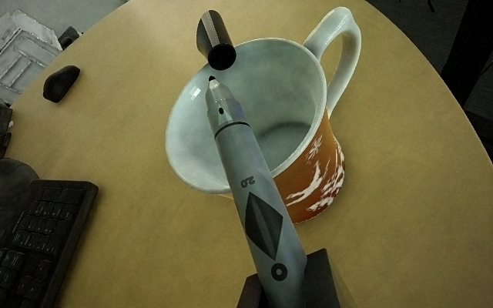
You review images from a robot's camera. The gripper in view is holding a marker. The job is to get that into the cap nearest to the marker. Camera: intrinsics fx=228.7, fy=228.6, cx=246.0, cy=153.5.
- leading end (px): (210,74)
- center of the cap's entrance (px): (222,57)
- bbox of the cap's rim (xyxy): [209, 45, 234, 68]
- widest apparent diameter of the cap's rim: 26 px
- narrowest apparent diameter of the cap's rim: 22 px
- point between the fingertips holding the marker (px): (301,291)
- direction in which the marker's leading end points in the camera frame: [-0.32, -0.82, 0.48]
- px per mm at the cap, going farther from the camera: 1.6
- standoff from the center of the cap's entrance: 20 mm
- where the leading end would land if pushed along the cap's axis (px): (202,51)
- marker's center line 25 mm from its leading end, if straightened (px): (223,111)

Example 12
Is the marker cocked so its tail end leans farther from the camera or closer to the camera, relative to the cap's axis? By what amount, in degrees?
3.8° farther

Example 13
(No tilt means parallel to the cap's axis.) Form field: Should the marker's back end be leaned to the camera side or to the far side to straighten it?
The back end should be leaned 3.8° to the camera side.

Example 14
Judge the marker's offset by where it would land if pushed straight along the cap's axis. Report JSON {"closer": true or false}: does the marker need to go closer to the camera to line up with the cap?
{"closer": false}

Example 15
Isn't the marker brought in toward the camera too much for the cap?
Yes

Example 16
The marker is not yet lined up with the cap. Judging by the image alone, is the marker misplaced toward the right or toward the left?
Toward the left

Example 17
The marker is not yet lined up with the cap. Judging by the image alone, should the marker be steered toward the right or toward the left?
Toward the right
